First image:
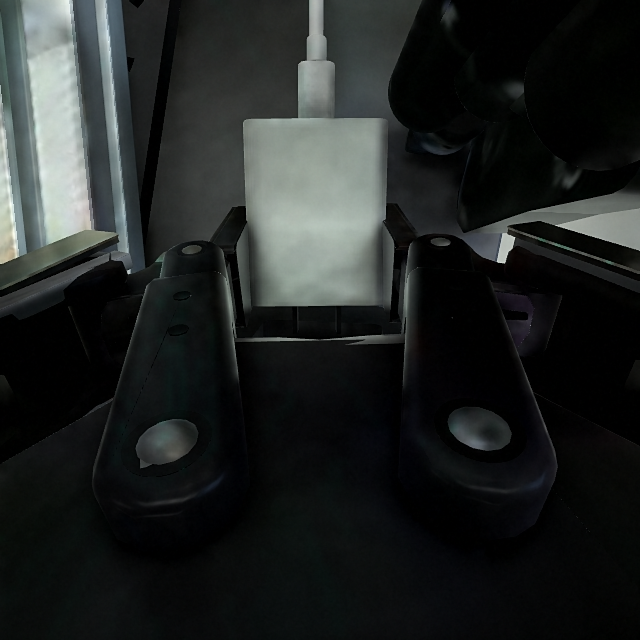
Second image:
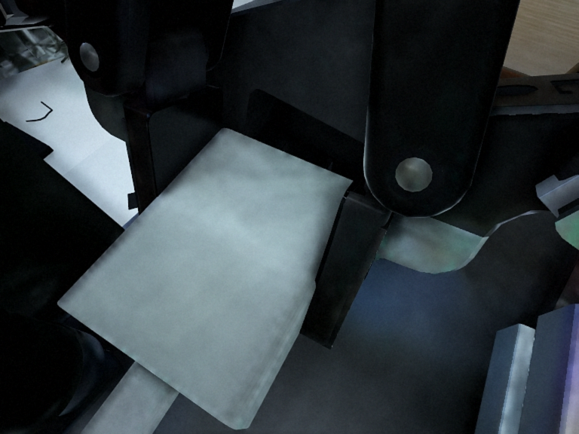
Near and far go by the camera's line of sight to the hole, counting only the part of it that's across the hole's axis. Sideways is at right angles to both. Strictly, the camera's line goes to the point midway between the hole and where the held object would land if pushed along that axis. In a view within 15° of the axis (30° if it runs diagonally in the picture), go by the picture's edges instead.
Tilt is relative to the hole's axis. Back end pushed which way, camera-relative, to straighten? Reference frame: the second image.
Toward the camera.

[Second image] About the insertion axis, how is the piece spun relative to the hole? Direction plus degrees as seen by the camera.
CCW 8°

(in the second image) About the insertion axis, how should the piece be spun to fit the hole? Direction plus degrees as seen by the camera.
CW 8°

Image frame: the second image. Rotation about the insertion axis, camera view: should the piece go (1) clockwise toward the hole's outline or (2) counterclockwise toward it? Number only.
1
